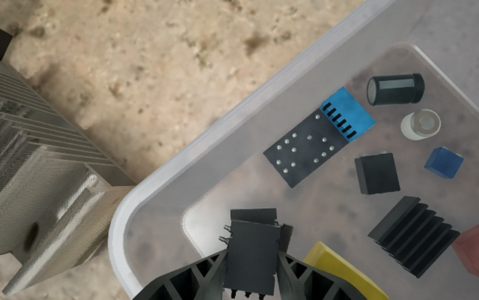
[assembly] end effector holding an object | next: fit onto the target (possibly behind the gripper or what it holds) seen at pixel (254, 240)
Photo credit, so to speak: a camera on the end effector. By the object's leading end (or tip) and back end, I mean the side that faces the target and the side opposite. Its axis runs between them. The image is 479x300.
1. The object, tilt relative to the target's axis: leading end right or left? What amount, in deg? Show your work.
Leading end at (252, 254)
10 mm back along its center line: (251, 261)
If it were straight, that would be at (250, 261)
The difference has a component of 0.8 px right
At about 2.71 px/mm, that's 0.8 / 2.71 = 0.3 mm
Its back end leans asin(0.3 / 10) = 2° that way, so its leading end points left
So: 2° left

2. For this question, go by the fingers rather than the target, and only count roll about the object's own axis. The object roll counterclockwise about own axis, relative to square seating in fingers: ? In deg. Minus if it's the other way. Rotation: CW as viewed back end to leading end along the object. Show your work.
Across its leading end, its midline runs from (228, 250) to (276, 258)
Square in the fingers, that would run from (228, 253) to (276, 255)
So it's rolled about 7° clockwise
So: -7

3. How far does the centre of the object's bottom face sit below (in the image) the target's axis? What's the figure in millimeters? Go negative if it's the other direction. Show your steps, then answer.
Leading end at (252, 254), target at (254, 240)
Gap along the axis ≈ 3.2 mm
Pushed straight on, it lands at (252, 252)
Its miss has a component of 12.6 px toward the bottom of the picture
Scale that way ≈ 2.48 px/mm
Offset = 12.6 / 2.48 = 5.1 mm
So: 5.1

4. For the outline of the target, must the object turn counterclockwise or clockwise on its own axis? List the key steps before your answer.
Across its leading end, its midline runs from (228, 250) to (276, 258)
Matched to the target, that would run from (228, 255) to (276, 253)
So it's rolled about 10° clockwise
So: Counterclockwise
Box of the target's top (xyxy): [230, 207, 280, 272]
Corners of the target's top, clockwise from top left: (230, 209), (276, 207), (280, 271), (232, 272)
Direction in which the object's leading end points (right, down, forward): [0.08, 0.12, 0.99]
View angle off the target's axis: 12°
